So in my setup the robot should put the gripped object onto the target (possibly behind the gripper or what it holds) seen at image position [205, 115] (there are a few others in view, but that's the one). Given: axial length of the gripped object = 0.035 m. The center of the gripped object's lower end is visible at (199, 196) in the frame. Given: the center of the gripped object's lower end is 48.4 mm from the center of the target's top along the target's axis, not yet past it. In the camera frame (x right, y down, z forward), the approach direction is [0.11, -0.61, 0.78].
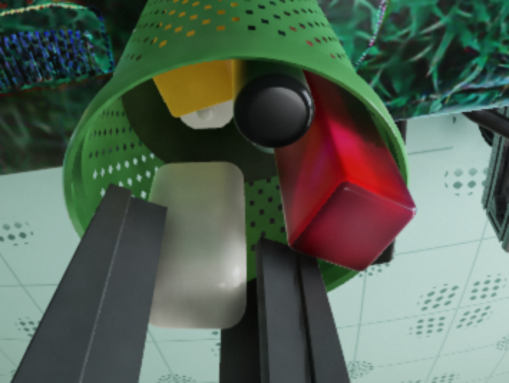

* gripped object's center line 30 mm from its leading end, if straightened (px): (191, 296)
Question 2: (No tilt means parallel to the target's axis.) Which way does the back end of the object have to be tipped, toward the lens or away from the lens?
Away from the lens
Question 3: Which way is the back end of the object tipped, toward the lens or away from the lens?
Toward the lens
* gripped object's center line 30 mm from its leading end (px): (191, 289)
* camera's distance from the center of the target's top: 15.8 cm
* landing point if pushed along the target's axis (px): (207, 95)
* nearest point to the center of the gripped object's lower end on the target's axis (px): (197, 218)
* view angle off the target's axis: 32.9 deg
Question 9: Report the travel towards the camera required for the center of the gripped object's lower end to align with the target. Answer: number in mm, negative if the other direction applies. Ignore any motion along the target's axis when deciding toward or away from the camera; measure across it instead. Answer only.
-8.0
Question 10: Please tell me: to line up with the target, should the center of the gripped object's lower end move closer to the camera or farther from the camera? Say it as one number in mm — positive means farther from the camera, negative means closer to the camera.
+8.0
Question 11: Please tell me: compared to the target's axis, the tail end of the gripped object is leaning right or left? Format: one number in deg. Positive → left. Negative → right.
0.0
